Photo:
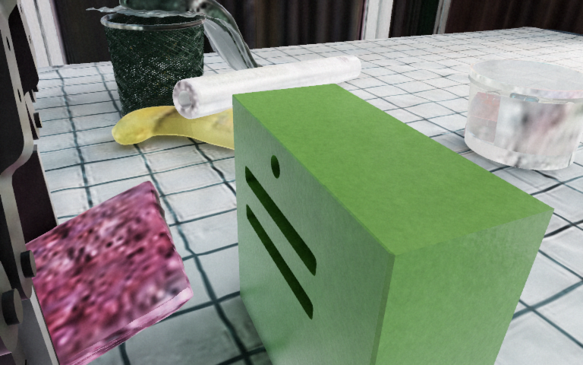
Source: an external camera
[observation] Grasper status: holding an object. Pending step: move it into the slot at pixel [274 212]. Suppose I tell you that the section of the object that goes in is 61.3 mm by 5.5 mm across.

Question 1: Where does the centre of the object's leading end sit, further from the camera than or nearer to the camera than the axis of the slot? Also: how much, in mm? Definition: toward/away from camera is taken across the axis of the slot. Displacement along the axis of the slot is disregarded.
Nearer, 6.1 mm
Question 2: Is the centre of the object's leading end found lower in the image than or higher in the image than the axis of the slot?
Higher
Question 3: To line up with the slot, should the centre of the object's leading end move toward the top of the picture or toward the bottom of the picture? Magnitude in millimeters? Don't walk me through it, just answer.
Down, 2.8 mm
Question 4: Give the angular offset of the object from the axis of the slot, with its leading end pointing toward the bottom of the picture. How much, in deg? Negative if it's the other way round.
-17
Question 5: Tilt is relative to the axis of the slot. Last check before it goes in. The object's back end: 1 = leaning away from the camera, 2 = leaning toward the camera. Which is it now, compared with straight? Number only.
1
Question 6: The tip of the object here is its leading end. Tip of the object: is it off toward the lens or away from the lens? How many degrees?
Toward the lens, 12°
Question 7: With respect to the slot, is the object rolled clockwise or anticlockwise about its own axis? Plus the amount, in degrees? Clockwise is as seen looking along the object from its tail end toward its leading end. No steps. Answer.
Clockwise, 1 deg
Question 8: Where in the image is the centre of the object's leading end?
(170, 226)
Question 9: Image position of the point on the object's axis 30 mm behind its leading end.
(78, 277)
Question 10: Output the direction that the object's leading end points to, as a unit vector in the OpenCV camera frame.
[0.86, -0.48, 0.18]
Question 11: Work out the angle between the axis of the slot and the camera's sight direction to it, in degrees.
71 deg
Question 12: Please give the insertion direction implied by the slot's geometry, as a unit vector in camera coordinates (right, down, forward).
[0.91, -0.18, 0.37]
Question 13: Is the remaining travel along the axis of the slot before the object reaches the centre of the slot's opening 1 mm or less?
No
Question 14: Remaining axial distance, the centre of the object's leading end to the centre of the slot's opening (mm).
35.7 mm
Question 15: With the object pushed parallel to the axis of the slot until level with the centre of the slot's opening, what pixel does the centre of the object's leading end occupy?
(278, 203)
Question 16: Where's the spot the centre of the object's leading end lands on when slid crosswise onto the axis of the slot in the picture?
(170, 235)
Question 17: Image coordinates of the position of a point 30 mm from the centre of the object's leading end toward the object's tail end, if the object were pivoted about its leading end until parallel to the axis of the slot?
(62, 249)
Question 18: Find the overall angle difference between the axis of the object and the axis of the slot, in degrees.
21 deg
